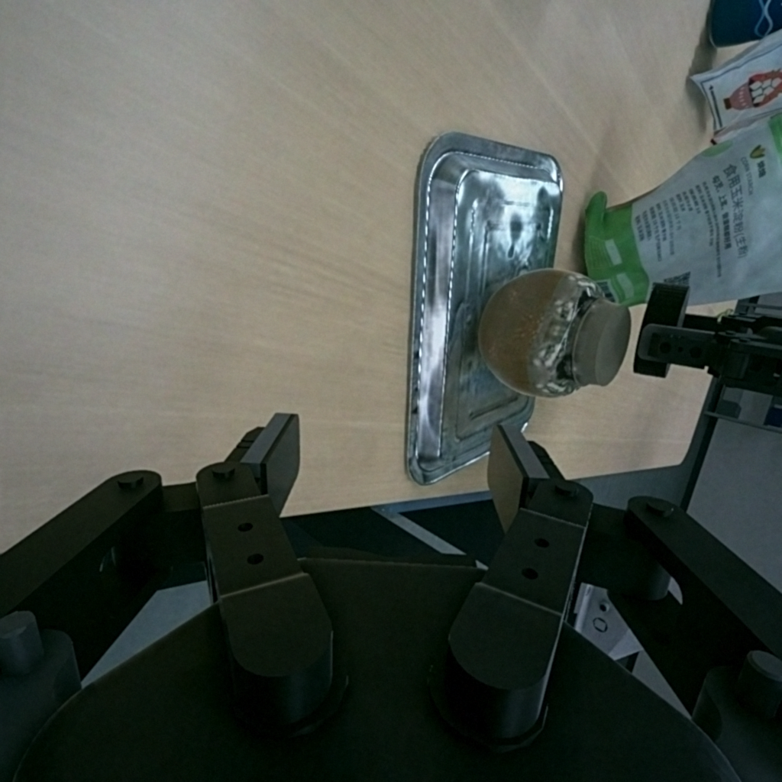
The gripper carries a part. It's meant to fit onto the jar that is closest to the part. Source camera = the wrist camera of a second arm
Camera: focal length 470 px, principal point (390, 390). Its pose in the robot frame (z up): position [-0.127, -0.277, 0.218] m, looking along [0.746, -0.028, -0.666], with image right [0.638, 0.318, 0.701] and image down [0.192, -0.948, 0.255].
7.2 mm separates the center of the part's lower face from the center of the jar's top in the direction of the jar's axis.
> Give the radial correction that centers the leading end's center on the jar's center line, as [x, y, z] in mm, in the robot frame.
[-26.5, -21.8, 0.0]
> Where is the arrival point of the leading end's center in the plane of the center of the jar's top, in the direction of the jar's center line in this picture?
(634, 326)
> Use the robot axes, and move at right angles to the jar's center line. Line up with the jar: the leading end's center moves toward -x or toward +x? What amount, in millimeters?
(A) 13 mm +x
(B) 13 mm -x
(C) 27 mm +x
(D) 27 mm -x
D
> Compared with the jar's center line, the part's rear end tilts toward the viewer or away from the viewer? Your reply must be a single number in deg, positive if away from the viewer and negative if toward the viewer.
10
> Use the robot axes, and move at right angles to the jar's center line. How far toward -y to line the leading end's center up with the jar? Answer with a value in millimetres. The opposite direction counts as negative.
22
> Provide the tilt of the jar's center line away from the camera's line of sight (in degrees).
71°
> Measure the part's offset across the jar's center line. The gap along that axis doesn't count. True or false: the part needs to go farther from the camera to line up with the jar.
False
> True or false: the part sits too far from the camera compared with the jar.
True
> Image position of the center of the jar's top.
(614, 346)
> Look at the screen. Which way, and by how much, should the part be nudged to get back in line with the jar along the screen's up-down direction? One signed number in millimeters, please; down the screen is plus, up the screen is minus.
+15 mm
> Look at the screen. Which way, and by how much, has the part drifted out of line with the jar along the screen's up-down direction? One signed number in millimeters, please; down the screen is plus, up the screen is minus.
-15 mm
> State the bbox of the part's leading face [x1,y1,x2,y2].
[632, 282, 658, 373]
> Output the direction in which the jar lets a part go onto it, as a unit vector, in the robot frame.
[0.00, 0.00, -1.00]
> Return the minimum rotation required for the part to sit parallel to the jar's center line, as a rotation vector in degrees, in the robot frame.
[3, -10, 0]
